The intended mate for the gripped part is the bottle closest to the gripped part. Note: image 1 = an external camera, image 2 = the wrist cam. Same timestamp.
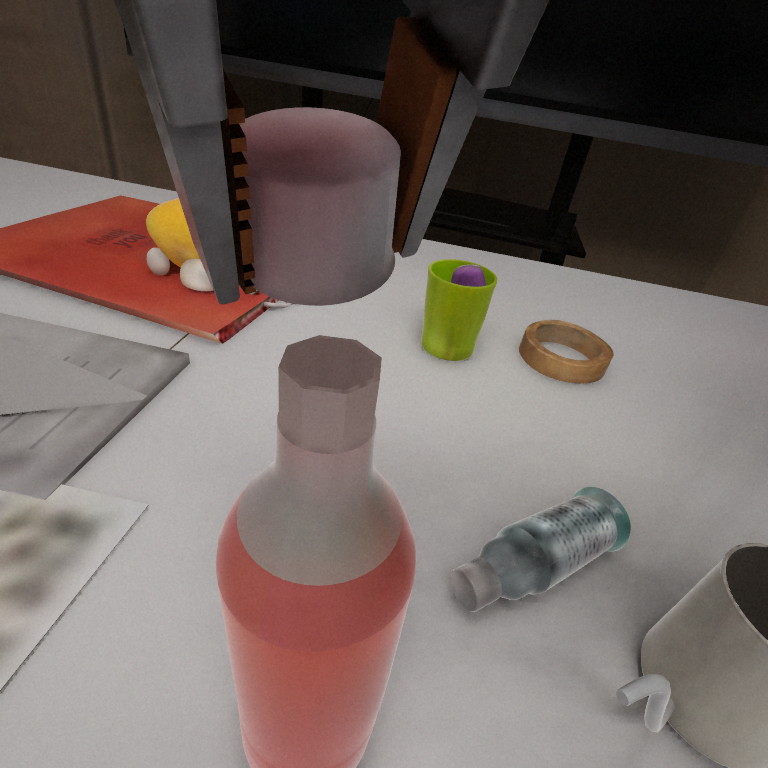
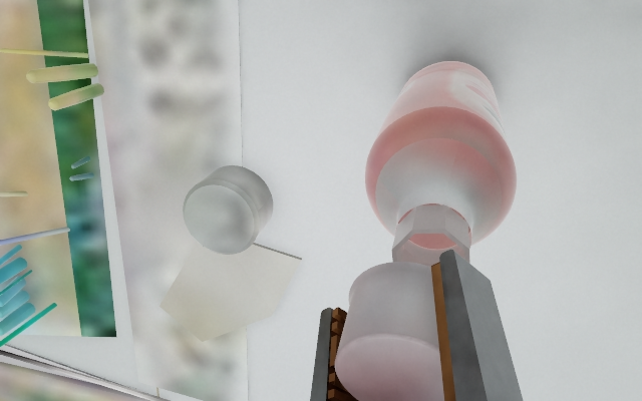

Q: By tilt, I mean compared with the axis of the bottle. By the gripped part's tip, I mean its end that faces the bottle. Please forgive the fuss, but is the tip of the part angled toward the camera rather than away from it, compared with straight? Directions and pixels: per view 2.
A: Yes

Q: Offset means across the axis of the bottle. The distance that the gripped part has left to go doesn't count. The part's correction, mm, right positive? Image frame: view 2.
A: 4.5 mm
